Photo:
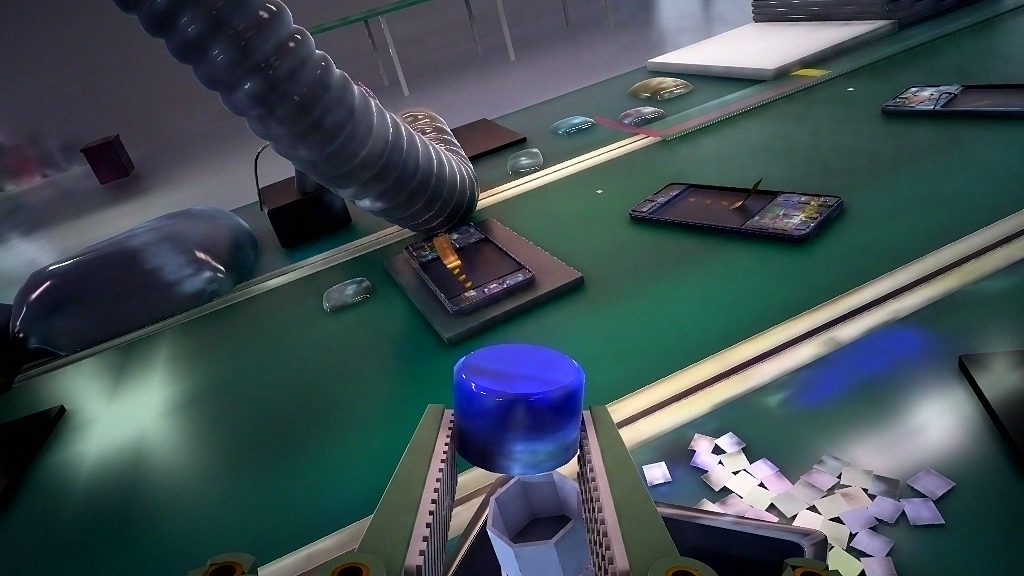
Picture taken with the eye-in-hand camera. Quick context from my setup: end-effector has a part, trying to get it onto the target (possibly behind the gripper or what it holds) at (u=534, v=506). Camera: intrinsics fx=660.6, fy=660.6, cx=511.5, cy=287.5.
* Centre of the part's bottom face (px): [516, 439]
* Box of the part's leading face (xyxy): [453, 408, 579, 475]
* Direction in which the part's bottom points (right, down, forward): [-0.03, 0.95, 0.31]
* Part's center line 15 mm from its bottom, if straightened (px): [502, 395]
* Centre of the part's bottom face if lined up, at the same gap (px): [516, 450]
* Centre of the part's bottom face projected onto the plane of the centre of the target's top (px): [534, 494]

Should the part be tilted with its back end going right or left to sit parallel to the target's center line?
Left

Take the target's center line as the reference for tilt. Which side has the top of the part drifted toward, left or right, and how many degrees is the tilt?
Right, 18°

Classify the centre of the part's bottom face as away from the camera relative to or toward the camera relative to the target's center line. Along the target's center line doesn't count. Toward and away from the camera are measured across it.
Away

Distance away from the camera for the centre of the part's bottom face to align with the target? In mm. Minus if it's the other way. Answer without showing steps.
-4

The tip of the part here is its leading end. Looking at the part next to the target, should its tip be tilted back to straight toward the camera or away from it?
Its tip should be tilted back away from the camera.

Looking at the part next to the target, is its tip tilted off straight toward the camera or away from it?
Its tip is tilted off toward the camera.
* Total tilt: 19°
